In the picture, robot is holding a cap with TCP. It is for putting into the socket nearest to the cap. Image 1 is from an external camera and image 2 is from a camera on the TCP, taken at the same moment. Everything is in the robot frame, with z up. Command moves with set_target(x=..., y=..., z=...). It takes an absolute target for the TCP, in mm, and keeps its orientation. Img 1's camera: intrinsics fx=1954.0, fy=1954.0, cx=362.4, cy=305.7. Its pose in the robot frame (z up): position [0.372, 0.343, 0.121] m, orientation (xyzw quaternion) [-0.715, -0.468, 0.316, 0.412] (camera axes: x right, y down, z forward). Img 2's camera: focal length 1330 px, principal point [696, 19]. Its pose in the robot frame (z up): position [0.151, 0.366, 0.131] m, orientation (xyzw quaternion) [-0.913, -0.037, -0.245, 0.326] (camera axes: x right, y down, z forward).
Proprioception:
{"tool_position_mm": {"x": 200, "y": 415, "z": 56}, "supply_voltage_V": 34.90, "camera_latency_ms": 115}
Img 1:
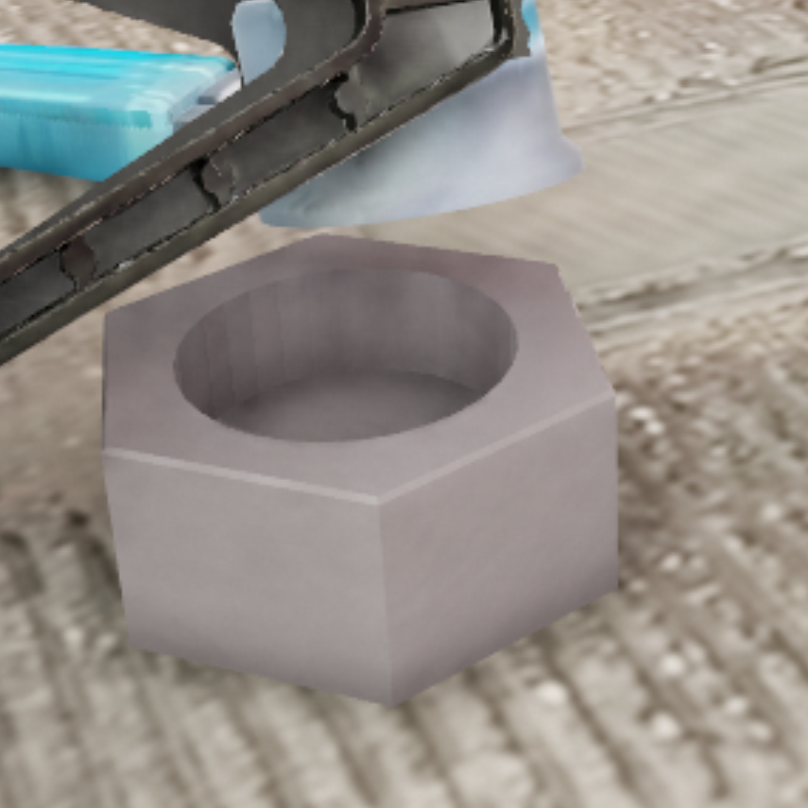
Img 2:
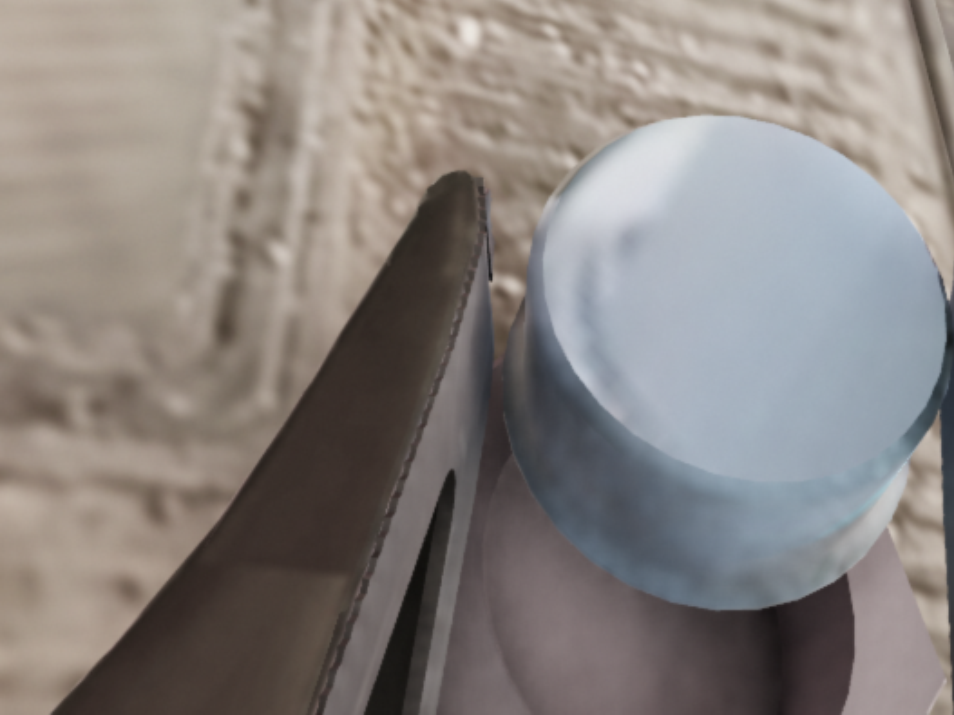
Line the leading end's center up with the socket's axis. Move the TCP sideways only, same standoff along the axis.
set_target(x=203, y=405, z=56)
